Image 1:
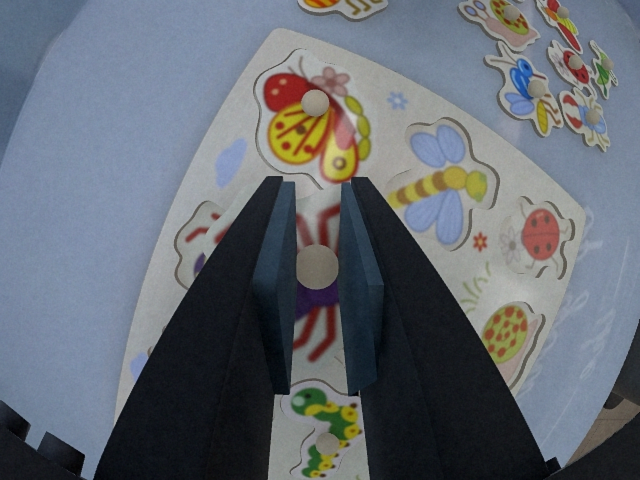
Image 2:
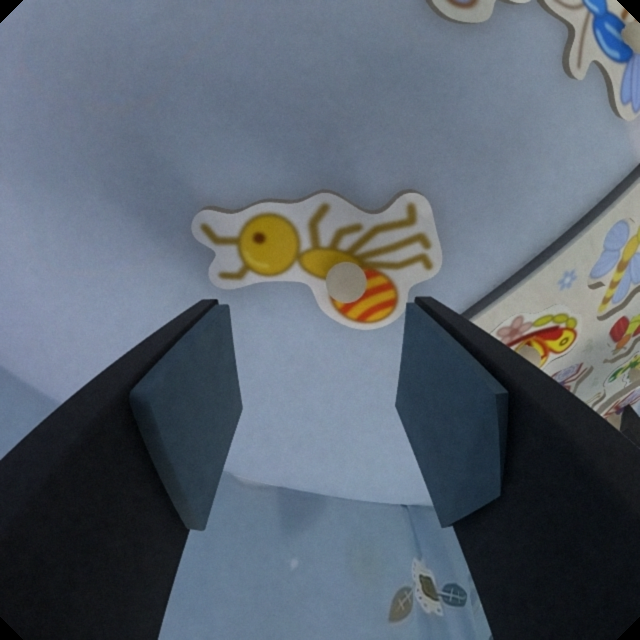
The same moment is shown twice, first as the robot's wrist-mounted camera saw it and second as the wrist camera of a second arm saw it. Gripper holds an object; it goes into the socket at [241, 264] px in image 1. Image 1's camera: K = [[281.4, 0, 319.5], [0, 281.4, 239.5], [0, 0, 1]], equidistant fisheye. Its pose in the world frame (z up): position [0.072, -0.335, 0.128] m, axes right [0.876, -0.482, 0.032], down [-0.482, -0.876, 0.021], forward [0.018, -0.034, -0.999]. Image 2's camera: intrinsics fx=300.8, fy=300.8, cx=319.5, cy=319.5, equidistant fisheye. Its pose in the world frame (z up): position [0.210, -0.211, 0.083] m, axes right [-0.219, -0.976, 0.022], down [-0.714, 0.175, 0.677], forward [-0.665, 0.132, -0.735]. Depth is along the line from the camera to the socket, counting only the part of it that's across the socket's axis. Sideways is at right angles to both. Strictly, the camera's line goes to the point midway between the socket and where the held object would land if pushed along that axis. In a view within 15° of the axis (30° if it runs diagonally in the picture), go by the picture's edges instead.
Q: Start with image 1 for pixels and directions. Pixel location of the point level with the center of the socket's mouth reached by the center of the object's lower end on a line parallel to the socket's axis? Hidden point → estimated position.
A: [309, 263]
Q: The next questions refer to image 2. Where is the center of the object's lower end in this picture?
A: [608, 412]
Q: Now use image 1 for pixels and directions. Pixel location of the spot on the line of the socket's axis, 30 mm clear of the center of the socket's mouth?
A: [219, 274]
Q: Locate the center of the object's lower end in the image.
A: [309, 276]
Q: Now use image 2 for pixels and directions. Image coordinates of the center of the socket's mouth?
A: [552, 395]
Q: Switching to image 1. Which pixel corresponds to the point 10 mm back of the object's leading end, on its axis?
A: [308, 281]
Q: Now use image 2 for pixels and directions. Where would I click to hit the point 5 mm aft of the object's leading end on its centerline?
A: [611, 420]
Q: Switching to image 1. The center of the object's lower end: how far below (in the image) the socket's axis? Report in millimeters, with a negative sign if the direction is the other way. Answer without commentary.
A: -0.5
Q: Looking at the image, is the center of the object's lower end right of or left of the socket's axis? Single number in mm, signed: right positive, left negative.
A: 30.1
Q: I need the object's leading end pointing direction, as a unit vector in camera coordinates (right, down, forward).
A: [-0.02, -0.03, 1.00]
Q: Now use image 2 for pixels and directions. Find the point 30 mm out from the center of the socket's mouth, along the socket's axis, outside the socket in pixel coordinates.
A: [569, 433]
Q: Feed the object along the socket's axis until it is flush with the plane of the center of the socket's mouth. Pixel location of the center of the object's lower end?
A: [582, 366]
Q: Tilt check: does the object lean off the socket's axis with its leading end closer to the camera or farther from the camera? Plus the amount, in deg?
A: 0 deg
